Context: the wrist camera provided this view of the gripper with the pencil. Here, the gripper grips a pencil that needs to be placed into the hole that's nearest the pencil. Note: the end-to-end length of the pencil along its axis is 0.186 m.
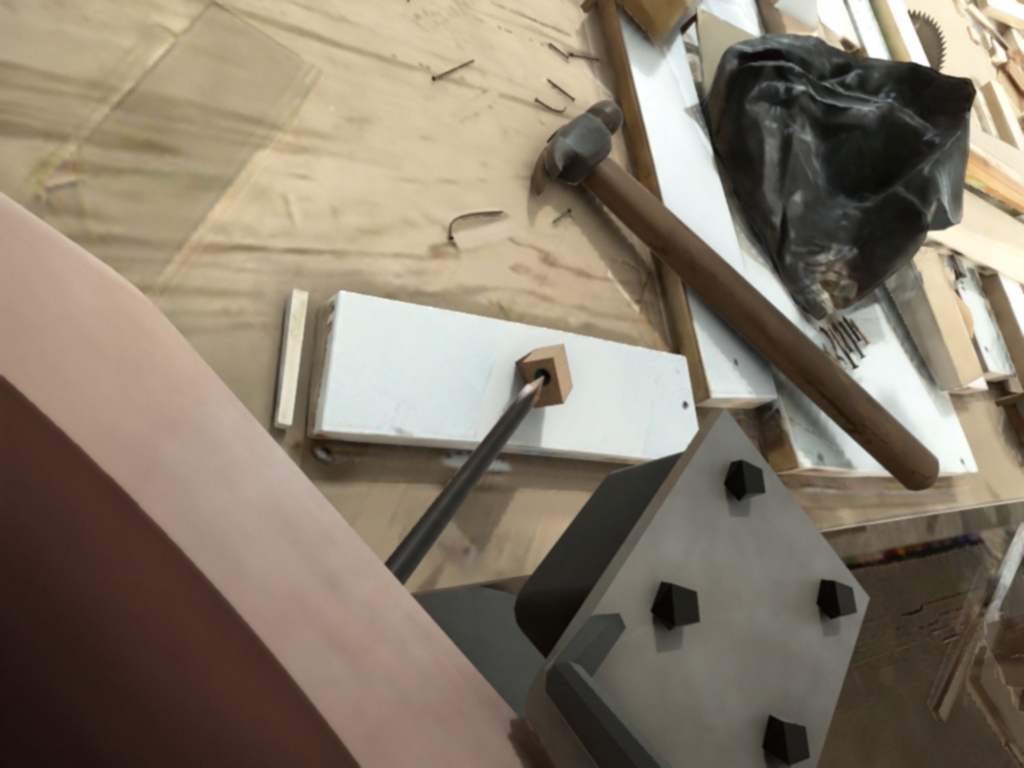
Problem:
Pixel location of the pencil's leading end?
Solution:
(543, 377)

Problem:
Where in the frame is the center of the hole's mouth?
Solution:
(542, 377)

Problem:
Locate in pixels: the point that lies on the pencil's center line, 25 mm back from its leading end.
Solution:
(521, 405)

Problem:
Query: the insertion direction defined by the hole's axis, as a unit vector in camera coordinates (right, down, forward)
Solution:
[0.23, -0.26, 0.94]

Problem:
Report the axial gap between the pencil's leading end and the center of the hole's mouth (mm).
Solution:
8.9

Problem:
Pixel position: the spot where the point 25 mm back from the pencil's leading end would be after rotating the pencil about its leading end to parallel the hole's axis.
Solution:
(530, 394)

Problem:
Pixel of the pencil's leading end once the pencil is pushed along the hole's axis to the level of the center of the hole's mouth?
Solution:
(547, 371)

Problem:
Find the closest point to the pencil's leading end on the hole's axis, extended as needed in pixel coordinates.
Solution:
(538, 382)

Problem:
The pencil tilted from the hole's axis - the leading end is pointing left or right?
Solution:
Right

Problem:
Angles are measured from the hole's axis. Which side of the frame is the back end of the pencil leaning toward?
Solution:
Left

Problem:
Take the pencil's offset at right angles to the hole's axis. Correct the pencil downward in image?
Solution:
Yes

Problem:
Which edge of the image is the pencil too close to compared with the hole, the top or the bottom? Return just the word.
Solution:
top

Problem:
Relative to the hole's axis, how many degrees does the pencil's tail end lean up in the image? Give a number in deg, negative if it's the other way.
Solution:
-10

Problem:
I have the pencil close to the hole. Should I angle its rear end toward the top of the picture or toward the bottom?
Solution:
Top
